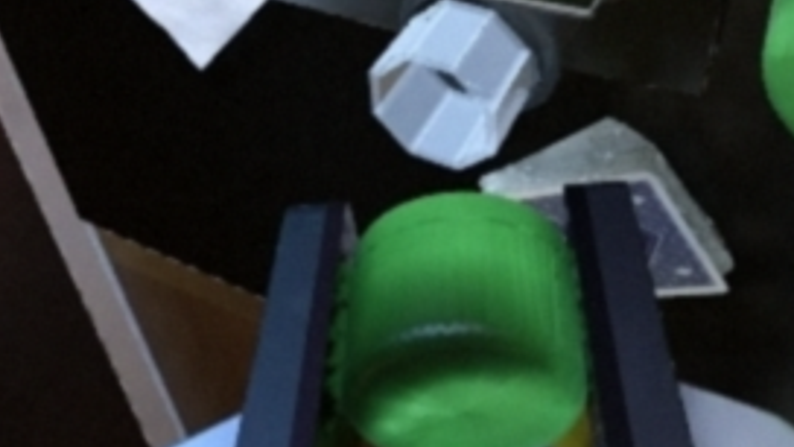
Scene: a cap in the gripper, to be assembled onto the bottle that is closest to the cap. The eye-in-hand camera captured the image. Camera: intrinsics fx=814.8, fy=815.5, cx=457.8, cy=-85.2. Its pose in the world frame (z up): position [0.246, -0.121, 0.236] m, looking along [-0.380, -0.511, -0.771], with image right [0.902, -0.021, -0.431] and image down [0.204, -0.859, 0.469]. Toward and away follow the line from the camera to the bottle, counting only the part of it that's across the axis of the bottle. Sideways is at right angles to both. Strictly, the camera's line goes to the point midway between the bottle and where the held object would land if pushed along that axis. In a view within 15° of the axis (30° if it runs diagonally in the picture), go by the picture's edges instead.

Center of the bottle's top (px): (430, 112)
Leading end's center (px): (462, 264)
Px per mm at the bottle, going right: 7.3
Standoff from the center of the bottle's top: 1.68 cm
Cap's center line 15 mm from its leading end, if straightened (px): (400, 378)
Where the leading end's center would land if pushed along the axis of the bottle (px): (515, 165)

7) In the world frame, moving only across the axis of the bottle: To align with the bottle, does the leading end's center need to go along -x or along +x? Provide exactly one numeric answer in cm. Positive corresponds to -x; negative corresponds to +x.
1.26

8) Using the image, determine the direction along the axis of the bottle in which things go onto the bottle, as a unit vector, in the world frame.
[0.00, 0.00, -1.00]

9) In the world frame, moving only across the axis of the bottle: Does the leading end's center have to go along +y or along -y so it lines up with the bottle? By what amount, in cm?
+y, 0.46 cm

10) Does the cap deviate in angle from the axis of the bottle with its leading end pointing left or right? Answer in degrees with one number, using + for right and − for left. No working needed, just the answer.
-24

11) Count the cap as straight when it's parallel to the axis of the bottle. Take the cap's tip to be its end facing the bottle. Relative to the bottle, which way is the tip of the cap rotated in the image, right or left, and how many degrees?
Left, 24 degrees

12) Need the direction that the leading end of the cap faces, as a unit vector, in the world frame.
[-0.44, 0.00, -0.90]

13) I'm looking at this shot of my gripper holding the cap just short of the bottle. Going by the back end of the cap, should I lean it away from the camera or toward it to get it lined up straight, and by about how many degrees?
Away from the camera, 11°

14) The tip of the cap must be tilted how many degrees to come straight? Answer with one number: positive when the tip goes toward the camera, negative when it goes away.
+11°

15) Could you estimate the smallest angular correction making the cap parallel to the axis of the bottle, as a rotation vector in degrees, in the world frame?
[0, -26, 0]
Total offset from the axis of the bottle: 1.34 cm
